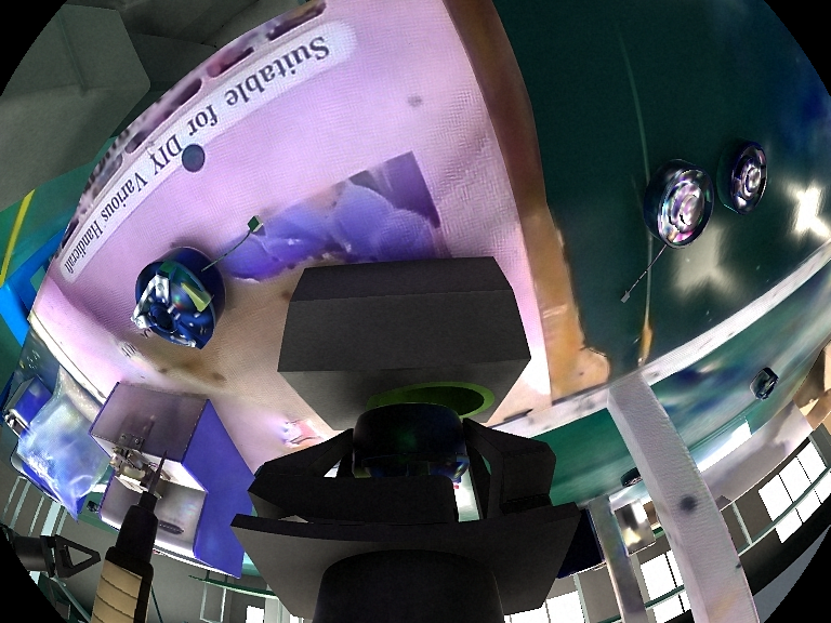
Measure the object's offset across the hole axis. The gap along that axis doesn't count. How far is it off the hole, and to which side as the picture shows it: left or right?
14 mm to the left
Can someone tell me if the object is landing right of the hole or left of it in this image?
It's landing left of it.
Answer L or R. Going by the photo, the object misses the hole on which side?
L
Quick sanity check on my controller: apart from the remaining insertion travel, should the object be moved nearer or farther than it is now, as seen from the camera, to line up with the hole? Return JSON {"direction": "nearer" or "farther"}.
{"direction": "farther"}
